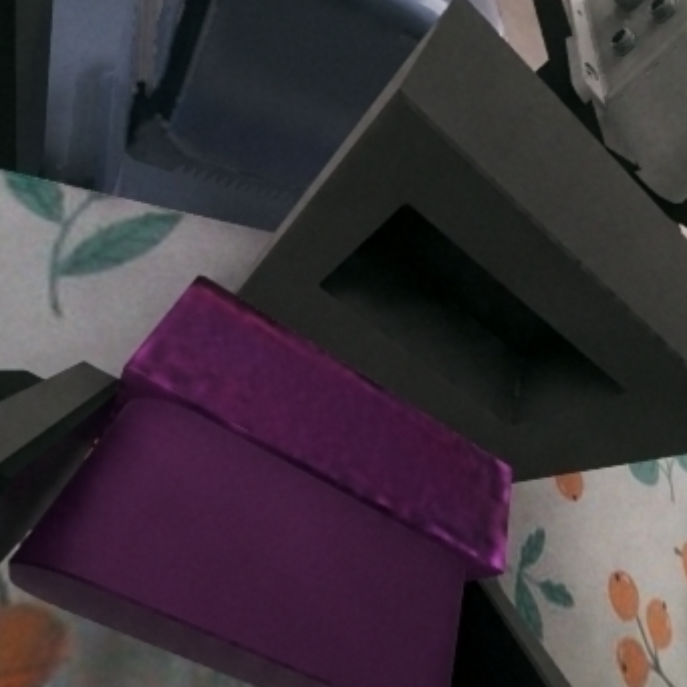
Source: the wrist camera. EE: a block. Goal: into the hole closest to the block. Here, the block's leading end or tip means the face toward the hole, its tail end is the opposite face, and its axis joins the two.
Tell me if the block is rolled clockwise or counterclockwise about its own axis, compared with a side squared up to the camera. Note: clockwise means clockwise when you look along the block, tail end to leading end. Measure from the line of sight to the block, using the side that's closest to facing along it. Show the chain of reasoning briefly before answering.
Across its leading end, its midline runs from (174, 325) to (458, 492)
Square to the camera, that would run from (169, 354) to (484, 476)
So it's rolled about 17° clockwise
=> clockwise
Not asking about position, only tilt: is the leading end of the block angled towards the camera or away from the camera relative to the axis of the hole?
away
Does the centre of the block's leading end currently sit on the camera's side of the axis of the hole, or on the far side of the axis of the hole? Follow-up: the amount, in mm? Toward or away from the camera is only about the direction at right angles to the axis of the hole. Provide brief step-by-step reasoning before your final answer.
Leading end at (328, 416), hole at (469, 337)
Gap along the axis ≈ 34.0 mm
Pushed straight in, it lands at (384, 290)
Its miss has a component of 16.1 px towards the camera
Scale that way ≈ 2.79 px/mm
Offset = 16.1 / 2.79 = 5.8 mm
=> 5.8 mm to the camera's side
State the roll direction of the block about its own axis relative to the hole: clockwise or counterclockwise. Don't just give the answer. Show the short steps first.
Across its leading end, its midline runs from (174, 325) to (458, 492)
Matched to the hole, that would run from (178, 318) to (450, 495)
So it's rolled about 4° counterclockwise
=> counterclockwise
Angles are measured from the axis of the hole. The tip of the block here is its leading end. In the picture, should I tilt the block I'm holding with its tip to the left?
No
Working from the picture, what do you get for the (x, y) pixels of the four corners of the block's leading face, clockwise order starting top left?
(199, 271), (515, 469), (413, 511), (154, 367)
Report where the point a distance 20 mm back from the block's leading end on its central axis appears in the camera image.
(289, 514)
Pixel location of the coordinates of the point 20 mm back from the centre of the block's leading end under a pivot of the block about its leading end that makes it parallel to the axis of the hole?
(284, 517)
